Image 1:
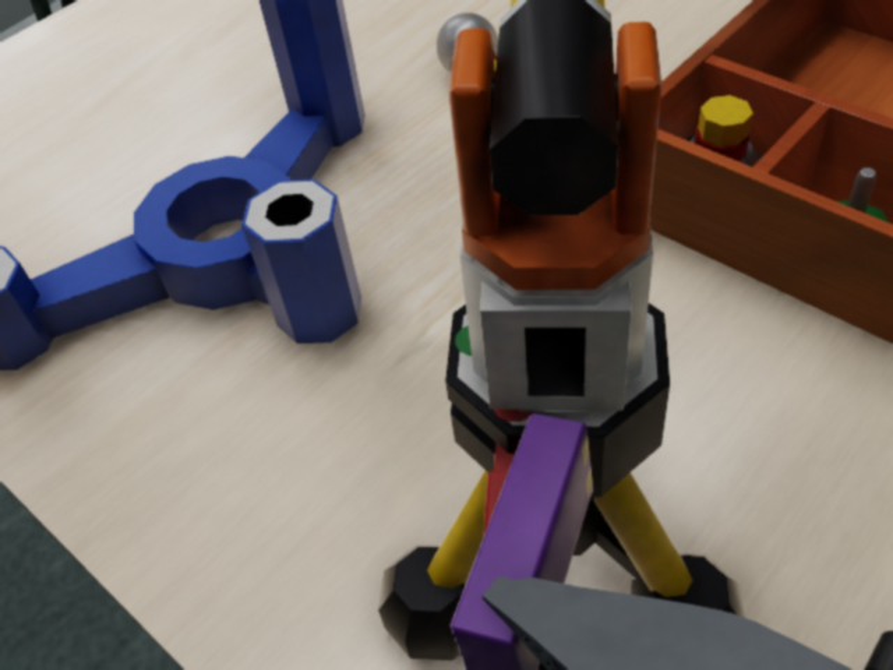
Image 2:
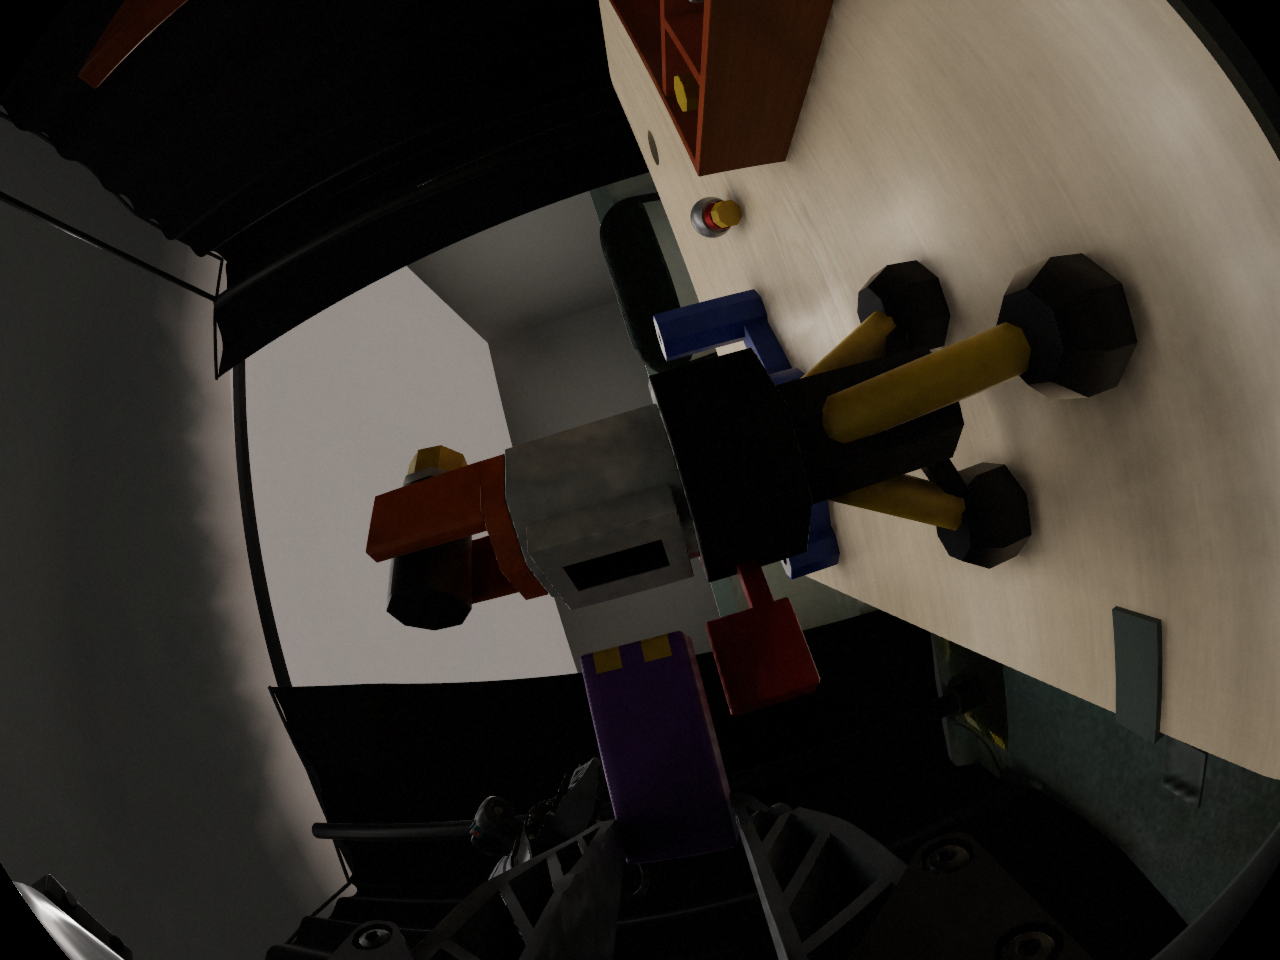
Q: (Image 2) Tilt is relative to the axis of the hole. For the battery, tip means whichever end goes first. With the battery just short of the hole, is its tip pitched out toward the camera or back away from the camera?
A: Out toward the camera

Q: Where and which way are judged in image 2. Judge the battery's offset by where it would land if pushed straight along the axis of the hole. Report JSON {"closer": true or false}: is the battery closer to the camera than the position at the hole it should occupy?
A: {"closer": true}

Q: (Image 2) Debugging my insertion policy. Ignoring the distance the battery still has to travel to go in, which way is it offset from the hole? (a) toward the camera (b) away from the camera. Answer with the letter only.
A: a

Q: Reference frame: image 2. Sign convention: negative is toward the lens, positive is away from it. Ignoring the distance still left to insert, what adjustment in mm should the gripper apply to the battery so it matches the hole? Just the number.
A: 2
